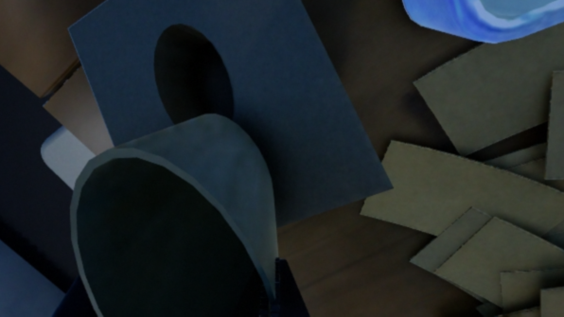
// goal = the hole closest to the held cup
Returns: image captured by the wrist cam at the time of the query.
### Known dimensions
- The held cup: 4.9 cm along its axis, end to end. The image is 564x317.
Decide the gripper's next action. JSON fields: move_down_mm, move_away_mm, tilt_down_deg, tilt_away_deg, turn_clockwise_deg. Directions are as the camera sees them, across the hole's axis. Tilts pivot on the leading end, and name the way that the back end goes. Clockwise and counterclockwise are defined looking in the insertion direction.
{"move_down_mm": -28.0, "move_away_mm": 10.9, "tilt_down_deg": -10, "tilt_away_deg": 9, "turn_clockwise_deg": 0}
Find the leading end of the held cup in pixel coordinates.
(230, 170)
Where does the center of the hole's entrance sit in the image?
(192, 84)
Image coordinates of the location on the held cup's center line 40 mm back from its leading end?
(191, 258)
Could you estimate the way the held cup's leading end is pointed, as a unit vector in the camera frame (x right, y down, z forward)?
[0.15, -0.18, 0.97]
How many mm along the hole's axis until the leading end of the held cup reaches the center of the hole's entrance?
7 mm
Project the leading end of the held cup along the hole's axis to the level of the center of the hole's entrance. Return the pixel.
(238, 166)
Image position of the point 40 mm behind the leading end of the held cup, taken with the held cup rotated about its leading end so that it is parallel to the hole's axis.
(150, 219)
